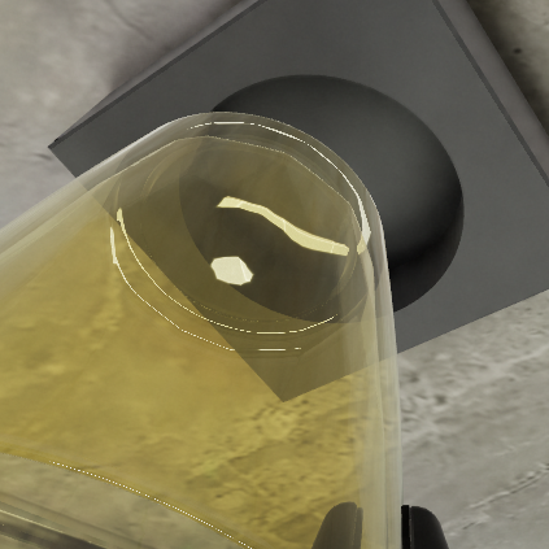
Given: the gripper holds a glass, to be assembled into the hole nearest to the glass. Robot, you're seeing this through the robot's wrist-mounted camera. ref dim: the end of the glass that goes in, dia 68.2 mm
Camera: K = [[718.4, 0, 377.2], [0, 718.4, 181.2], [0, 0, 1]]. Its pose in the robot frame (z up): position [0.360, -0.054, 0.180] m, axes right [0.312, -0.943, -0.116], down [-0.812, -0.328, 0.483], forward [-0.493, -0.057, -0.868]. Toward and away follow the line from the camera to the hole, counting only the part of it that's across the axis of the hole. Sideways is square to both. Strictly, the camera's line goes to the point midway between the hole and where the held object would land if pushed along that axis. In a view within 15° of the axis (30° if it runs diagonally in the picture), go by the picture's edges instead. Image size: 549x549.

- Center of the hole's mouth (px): [319, 210]
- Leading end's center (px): [247, 235]
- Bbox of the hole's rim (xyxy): [178, 74, 464, 323]
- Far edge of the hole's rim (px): [273, 311]
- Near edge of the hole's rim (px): [374, 89]
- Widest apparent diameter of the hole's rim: 290 px
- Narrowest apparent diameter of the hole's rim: 242 px
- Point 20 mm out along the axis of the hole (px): [302, 258]
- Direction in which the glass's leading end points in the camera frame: [0.11, -0.49, 0.86]
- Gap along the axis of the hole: 16.2 mm
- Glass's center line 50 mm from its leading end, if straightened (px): [163, 405]
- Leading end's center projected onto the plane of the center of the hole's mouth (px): [266, 198]
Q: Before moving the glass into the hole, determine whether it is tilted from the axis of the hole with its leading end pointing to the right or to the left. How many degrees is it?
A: Left, 1 degree
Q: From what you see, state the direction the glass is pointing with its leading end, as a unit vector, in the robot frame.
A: [0.01, 0.01, -1.00]
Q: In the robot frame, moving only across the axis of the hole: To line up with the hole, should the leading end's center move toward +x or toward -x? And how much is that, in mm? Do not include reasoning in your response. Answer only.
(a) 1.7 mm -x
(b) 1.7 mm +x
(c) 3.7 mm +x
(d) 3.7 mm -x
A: b
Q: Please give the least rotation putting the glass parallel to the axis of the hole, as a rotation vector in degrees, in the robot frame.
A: [-1, 1, 0]
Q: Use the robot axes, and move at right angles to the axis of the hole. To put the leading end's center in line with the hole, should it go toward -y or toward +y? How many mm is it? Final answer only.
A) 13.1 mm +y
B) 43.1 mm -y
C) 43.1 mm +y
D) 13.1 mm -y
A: D
